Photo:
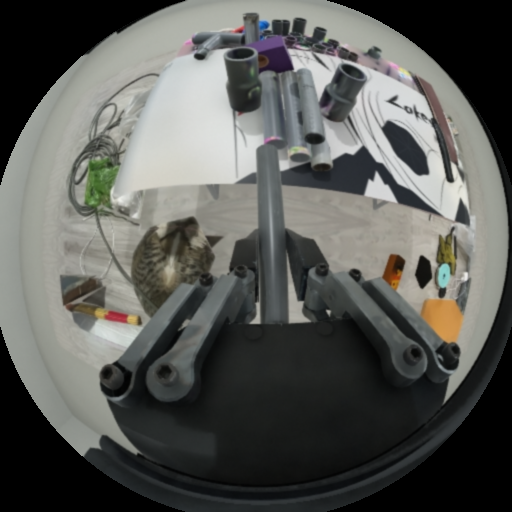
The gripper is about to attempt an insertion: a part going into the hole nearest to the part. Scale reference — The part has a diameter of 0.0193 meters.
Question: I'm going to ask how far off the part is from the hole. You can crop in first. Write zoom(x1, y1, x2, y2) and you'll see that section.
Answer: zoom(170, 50, 380, 260)
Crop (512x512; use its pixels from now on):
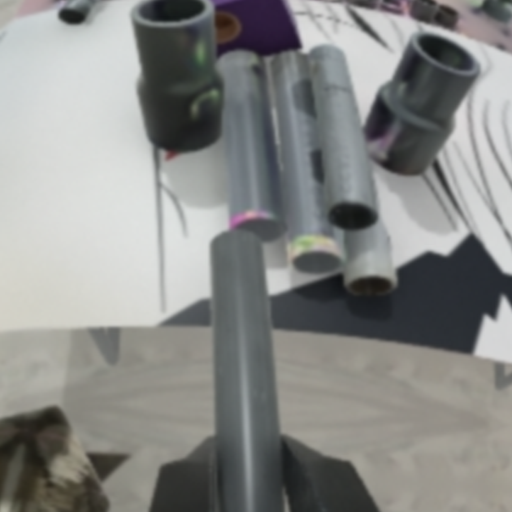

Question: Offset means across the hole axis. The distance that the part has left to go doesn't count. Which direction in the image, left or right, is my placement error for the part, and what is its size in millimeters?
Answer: Right, 4.2 mm

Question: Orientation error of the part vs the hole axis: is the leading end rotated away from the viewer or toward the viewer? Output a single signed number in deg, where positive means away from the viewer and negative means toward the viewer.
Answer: 14

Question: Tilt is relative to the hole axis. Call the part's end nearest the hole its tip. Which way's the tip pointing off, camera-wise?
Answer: Away from the camera.

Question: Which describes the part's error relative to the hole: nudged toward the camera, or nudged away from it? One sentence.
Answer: It's nudged toward the camera.

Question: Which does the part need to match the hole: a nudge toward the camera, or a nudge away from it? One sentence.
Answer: It needs a nudge away from the camera.

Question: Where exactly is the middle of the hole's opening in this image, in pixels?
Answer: [217, 27]

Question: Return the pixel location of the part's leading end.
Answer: [236, 246]

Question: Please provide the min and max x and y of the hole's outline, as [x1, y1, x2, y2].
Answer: [198, 14, 236, 40]

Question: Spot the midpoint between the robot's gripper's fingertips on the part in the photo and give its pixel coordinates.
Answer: [247, 443]

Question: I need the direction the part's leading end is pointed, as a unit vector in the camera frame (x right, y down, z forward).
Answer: [-0.02, -0.98, 0.19]

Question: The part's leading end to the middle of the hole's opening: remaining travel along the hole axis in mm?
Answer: Hard to tell at this size: probably 139 to 169 mm. A closer look would help.

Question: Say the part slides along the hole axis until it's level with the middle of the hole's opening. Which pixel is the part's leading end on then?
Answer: [225, 19]
